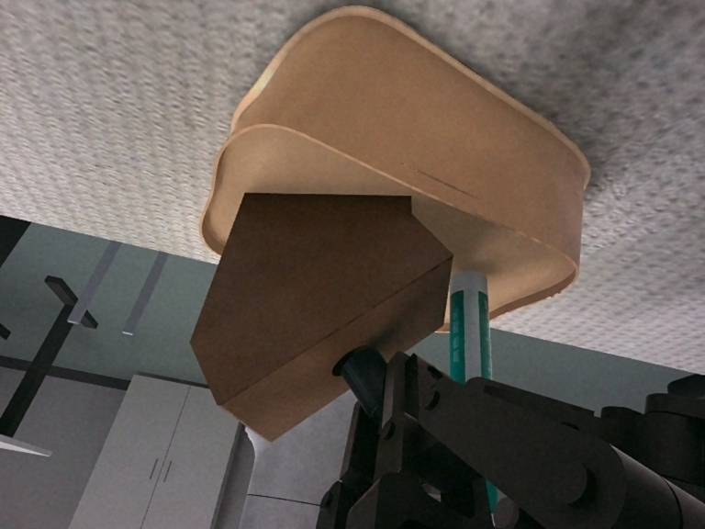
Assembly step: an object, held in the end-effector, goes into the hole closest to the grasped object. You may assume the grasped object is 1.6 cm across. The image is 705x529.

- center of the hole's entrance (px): (352,360)
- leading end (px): (359,362)
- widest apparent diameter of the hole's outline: 48 px
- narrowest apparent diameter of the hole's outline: 17 px
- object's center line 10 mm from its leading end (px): (374,384)
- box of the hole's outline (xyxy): [331, 344, 371, 376]
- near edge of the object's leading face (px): (353,354)
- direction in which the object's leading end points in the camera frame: [-0.51, -0.61, 0.60]
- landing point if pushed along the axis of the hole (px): (357,359)
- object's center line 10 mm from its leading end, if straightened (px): (375,384)

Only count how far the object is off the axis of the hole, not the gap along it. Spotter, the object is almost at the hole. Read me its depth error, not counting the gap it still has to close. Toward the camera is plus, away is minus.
-1.5 mm

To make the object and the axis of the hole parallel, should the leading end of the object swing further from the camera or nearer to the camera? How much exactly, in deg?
nearer, 6 deg

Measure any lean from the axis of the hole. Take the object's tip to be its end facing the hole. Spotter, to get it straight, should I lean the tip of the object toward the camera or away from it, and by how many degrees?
Toward the camera, 6°

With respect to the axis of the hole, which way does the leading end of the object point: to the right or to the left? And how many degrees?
0 deg

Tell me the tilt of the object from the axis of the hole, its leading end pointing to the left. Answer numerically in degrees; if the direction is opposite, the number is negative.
0
